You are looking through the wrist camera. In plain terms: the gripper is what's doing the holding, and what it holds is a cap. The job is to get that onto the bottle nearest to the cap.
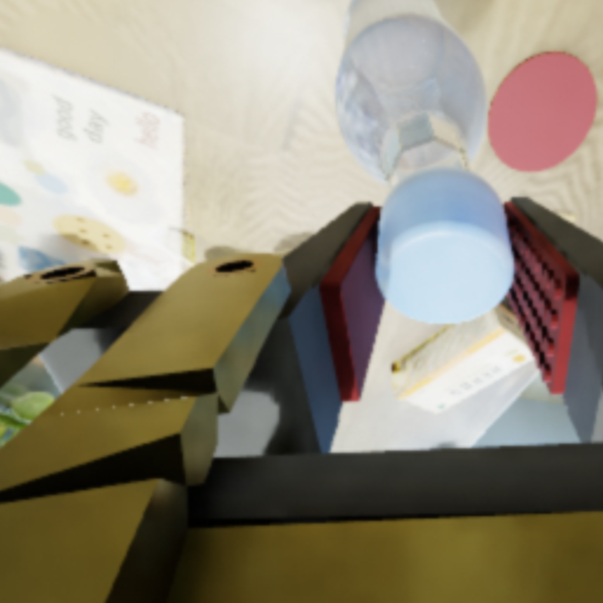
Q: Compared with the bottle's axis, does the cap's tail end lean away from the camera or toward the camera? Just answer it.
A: Away
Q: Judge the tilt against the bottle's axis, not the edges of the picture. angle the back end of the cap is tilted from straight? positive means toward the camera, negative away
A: -3°
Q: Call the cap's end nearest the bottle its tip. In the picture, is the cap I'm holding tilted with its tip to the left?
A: No
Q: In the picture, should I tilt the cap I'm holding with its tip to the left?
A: Yes
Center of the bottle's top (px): (430, 181)
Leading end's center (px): (442, 222)
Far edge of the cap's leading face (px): (454, 267)
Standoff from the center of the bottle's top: 22.6 mm
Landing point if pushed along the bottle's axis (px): (432, 182)
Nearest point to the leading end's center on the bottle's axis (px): (441, 222)
